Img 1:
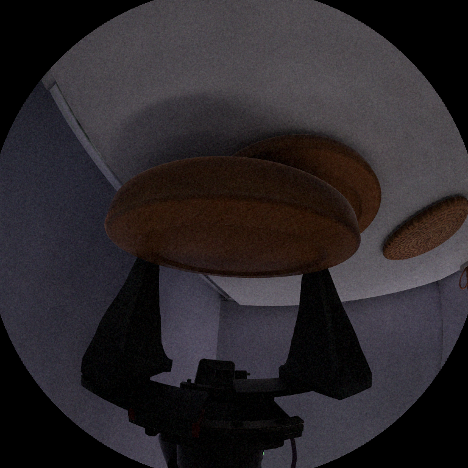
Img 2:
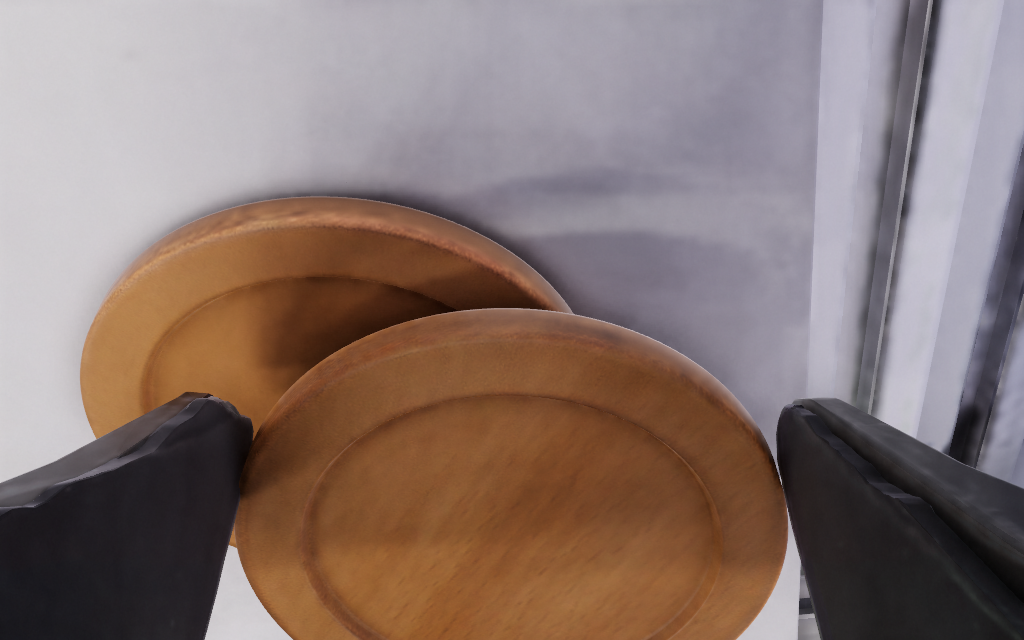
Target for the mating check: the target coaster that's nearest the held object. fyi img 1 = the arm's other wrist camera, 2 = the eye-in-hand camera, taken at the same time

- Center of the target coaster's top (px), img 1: (294, 225)
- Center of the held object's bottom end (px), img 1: (232, 244)
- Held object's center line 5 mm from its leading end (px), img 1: (231, 256)
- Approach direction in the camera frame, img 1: [0.07, -0.88, 0.48]
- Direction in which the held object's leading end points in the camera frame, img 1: [0.06, -0.93, 0.37]
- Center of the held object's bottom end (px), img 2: (511, 523)
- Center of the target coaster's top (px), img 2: (345, 428)
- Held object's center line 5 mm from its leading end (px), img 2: (511, 546)
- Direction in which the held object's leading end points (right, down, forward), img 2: [0.01, -0.58, 0.82]
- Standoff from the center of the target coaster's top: 15.8 mm
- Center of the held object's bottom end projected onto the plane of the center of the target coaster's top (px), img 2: (510, 452)
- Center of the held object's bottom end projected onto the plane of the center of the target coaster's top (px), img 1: (235, 211)
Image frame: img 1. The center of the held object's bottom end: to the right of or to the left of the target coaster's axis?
Left
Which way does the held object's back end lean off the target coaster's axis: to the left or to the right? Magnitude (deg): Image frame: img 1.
Left, 1°
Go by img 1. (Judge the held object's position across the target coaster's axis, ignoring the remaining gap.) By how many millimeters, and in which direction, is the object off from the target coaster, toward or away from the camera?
13.3 mm toward the camera
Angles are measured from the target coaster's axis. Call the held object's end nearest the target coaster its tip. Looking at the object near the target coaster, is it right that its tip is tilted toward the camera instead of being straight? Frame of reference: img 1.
Yes
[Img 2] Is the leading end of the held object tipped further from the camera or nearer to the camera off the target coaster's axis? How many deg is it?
Further, 7°
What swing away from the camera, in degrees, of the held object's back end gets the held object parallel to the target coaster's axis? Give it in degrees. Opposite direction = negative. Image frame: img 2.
7
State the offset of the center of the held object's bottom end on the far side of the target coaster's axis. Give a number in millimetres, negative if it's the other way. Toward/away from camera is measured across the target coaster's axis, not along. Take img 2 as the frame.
3.9
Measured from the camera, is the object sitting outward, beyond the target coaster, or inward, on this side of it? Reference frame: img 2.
Outward
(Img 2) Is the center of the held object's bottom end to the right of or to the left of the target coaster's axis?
Right
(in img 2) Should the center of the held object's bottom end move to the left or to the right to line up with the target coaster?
Left
